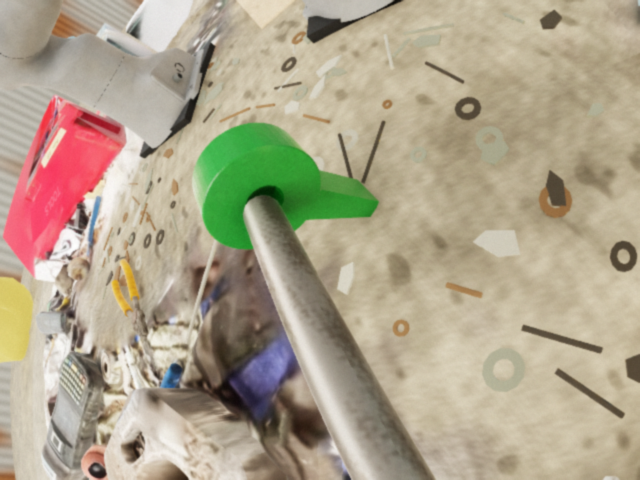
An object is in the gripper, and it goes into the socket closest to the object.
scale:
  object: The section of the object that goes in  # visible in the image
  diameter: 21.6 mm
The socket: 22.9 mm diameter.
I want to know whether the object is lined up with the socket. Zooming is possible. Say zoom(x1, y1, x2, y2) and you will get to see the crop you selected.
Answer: zoom(180, 160, 360, 340)
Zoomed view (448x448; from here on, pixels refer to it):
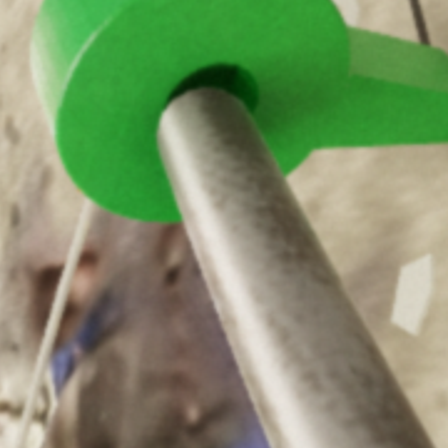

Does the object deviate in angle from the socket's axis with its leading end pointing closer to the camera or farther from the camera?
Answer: Farther

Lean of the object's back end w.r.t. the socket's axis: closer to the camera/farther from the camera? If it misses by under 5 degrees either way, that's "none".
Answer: Closer

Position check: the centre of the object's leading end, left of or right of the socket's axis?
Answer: Left

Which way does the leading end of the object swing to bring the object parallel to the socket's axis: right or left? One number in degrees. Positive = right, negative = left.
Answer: -3

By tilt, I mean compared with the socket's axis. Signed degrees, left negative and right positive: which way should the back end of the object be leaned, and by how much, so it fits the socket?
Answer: +3°
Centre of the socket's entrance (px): (211, 106)
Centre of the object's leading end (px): (201, 126)
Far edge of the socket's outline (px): (230, 137)
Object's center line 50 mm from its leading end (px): (268, 273)
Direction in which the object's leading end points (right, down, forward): [-0.37, -0.59, 0.72]
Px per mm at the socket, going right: 4.4
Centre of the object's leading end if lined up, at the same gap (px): (216, 113)
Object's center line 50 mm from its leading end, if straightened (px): (297, 287)
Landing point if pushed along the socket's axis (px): (197, 119)
